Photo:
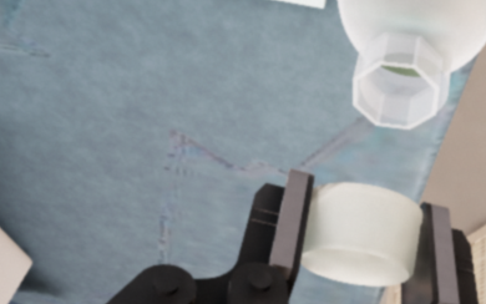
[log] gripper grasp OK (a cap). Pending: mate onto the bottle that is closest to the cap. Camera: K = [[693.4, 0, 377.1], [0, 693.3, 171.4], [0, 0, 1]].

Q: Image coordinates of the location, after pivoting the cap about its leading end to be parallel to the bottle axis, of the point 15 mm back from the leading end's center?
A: (355,253)

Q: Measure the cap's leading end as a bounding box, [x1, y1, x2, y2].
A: [306, 182, 422, 230]

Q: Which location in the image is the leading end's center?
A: (364,208)

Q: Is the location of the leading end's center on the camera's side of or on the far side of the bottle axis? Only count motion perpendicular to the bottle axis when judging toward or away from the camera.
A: Far side

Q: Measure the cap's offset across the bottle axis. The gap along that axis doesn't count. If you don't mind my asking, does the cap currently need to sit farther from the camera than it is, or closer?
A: closer

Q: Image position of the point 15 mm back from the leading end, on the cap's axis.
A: (355,261)

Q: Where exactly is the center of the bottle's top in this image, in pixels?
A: (395,96)

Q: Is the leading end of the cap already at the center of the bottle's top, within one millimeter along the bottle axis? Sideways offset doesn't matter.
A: No

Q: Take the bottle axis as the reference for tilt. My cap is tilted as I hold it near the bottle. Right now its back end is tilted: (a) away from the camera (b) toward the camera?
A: a

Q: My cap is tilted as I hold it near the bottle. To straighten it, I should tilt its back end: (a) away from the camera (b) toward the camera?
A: b

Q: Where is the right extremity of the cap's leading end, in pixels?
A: (422,217)

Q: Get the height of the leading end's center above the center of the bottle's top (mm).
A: 31.3 mm

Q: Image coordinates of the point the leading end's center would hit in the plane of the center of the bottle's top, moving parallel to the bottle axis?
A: (378,127)
